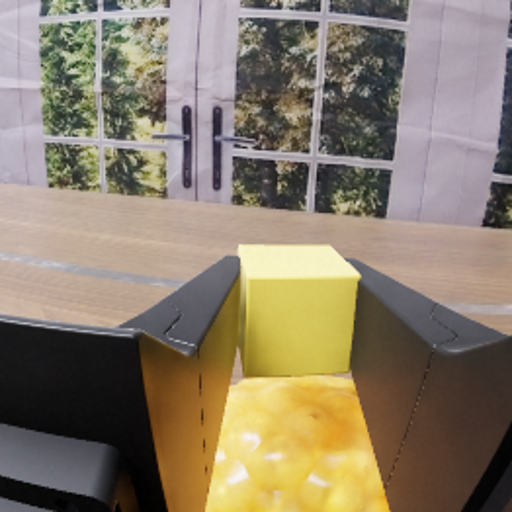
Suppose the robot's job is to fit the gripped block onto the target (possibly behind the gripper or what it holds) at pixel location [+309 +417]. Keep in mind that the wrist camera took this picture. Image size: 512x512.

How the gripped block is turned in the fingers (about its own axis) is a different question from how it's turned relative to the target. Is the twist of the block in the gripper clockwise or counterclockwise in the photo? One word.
counterclockwise

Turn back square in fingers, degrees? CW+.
+6°

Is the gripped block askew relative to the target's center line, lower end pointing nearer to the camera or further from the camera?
Nearer

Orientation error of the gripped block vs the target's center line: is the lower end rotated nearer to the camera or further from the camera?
Nearer

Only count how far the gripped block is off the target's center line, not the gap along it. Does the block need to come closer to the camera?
No.

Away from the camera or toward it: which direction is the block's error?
Toward the camera.

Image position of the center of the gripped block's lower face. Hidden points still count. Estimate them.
(288, 352)

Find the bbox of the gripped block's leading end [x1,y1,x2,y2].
[235, 329, 350, 379]

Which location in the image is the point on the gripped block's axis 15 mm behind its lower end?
(292, 297)

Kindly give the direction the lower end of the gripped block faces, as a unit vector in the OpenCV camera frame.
[-0.05, 0.99, 0.16]

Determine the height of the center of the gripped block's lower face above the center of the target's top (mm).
26

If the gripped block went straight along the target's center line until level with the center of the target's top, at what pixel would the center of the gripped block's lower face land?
(281, 424)

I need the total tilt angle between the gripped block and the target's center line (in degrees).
8

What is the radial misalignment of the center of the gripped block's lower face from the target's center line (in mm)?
9
